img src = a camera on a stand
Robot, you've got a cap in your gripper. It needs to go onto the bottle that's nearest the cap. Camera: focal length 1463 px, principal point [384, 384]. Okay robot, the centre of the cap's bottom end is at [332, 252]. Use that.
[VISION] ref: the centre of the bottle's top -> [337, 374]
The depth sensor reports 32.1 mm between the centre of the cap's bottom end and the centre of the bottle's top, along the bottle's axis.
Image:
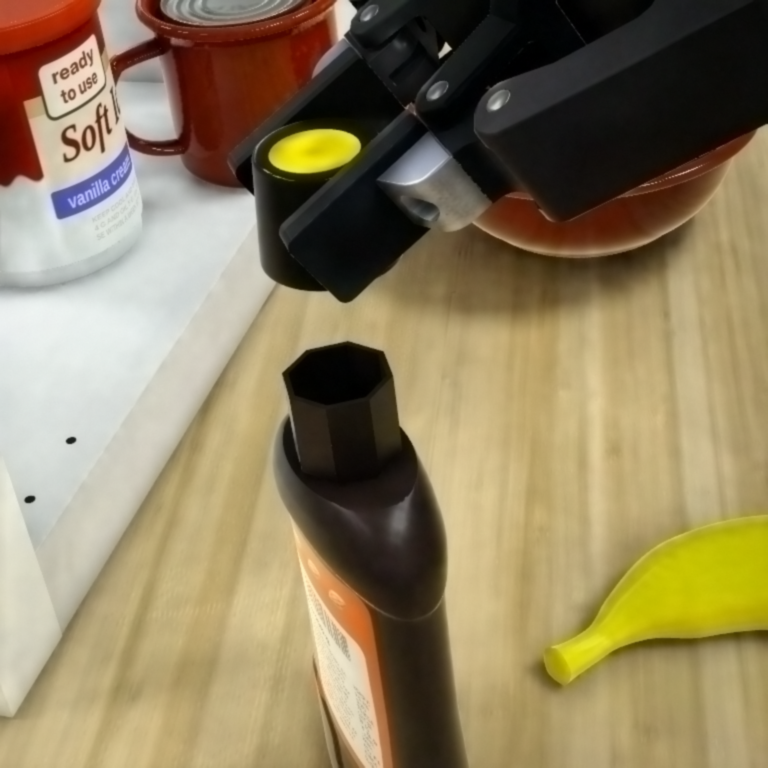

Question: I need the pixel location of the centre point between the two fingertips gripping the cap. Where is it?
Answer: [280, 232]
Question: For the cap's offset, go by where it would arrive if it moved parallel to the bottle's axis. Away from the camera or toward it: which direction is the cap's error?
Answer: Away from the camera.
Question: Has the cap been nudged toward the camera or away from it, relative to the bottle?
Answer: Away from it
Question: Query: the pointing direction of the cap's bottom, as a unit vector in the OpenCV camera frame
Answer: [0.10, 0.80, 0.59]
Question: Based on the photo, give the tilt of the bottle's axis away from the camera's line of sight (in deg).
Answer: 54°
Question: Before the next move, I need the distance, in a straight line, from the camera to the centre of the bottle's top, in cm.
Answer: 34.1 cm
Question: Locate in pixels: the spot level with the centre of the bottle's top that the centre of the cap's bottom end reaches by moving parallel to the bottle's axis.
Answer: [349, 369]
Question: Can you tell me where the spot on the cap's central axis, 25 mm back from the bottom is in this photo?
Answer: [318, 151]
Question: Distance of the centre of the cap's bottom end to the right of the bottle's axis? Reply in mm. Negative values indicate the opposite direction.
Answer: 3.0
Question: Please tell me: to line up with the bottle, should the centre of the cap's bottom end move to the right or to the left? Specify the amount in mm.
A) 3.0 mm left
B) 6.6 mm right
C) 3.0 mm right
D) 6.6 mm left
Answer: A
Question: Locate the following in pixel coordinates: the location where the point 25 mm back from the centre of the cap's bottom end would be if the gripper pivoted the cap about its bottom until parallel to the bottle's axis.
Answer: [317, 151]
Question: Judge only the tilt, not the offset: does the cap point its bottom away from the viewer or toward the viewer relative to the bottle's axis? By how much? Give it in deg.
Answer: toward, 1°
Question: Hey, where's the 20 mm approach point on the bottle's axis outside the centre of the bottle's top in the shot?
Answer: [326, 303]
